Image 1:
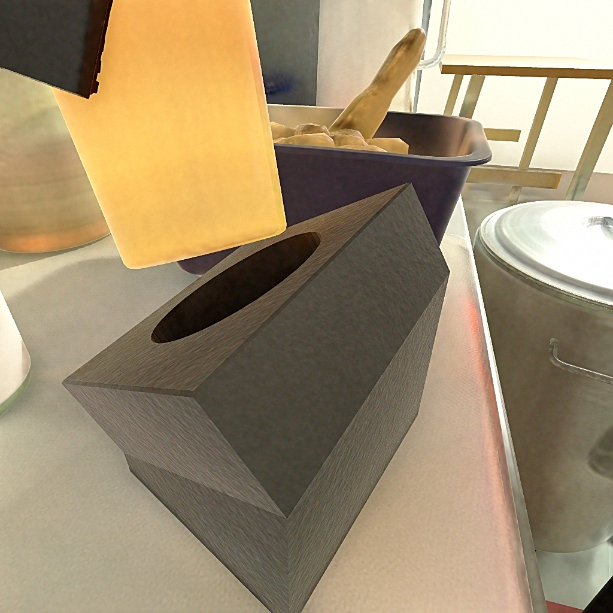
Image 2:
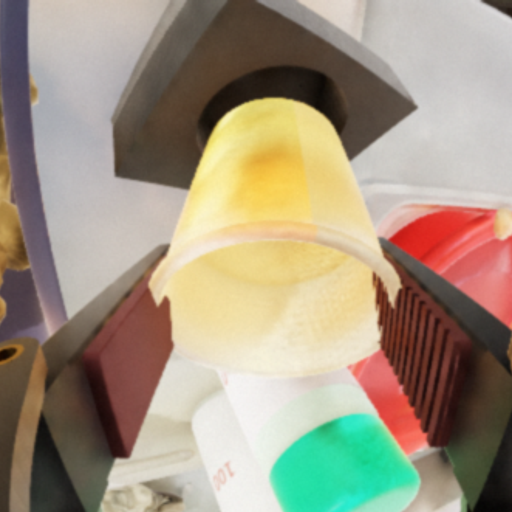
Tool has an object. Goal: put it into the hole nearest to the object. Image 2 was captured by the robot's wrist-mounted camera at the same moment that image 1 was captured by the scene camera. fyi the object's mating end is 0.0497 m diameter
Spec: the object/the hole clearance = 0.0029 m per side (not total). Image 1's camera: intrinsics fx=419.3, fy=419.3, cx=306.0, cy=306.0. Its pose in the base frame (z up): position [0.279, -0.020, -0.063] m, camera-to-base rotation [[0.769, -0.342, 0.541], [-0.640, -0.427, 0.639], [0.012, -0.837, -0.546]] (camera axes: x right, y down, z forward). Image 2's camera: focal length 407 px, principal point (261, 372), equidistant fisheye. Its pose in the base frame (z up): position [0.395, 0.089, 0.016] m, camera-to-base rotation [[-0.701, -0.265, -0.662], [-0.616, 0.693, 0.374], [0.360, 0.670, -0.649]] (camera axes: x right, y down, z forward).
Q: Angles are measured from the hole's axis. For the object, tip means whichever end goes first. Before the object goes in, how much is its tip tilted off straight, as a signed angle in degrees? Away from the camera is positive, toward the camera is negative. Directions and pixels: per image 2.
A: +17°
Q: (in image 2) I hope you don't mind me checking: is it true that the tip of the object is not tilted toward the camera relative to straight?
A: Yes
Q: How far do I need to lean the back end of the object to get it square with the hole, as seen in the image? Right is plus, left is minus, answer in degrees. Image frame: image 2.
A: 10°
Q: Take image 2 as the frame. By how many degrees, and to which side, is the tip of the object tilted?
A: 10° to the right
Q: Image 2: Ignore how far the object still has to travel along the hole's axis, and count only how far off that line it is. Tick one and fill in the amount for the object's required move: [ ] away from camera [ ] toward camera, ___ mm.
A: Toward camera, 1.6 mm
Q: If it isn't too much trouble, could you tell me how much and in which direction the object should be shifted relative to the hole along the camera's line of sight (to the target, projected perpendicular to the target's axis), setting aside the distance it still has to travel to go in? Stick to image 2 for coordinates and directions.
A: 1.6 mm toward the camera
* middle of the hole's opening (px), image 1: (236, 282)
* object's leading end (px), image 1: (210, 250)
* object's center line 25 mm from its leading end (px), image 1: (185, 162)
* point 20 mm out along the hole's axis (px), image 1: (196, 221)
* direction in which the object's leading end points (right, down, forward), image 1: [0.24, 0.96, 0.15]
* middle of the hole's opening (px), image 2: (274, 127)
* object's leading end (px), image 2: (274, 153)
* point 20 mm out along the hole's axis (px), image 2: (288, 166)
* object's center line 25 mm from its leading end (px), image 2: (274, 197)
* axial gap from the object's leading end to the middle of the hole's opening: 11.0 mm
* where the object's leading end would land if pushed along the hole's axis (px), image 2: (266, 132)
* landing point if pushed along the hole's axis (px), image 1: (231, 282)
